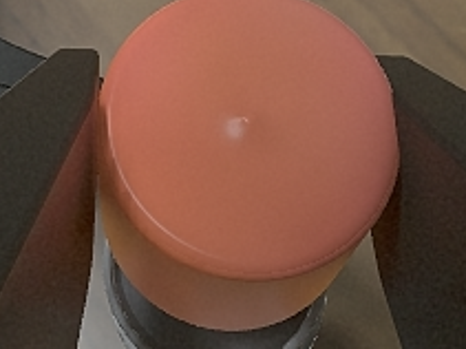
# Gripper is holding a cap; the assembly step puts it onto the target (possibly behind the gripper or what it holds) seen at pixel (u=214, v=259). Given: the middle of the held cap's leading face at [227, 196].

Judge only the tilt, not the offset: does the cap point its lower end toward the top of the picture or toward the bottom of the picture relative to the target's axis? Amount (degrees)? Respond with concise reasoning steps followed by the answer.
Lower end at [227, 196]
20 mm back along its center line: [244, 136]
If it were straight, that would be at [226, 151]
The difference has a component of 14.5 px toward the top of the picture
At about 10.91 px/mm, that's 14.5 / 10.91 = 1.3 mm
Its rear end leans asin(1.3 / 20) = 4° that way, so its lower end points toward the bottom of the picture
Final answer: 4° down

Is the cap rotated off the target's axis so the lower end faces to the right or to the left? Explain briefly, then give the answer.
Lower end at [227, 196]
20 mm back along its center line: [244, 136]
If it were straight, that would be at [226, 151]
The difference has a component of 18.6 px to the right
At about 11.05 px/mm, that's 18.6 / 11.05 = 1.7 mm
Its rear end leans asin(1.7 / 20) = 5° that way, so its lower end points to the left
Final answer: Left

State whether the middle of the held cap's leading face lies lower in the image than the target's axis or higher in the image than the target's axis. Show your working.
Lower end at [227, 196], target at [214, 259]
Gap along the axis ≈ 4.3 mm
Pushed straight on, it lands at [227, 204]
Its miss has a component of 55.4 px toward the top of the picture
Scale that way ≈ 9.35 px/mm
Offset = 55.4 / 9.35 = 5.9 mm
Final answer: Higher

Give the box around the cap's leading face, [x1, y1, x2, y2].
[99, 76, 354, 331]

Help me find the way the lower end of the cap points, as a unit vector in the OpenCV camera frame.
[-0.01, 0.49, 0.87]

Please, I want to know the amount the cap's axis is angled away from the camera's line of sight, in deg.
16
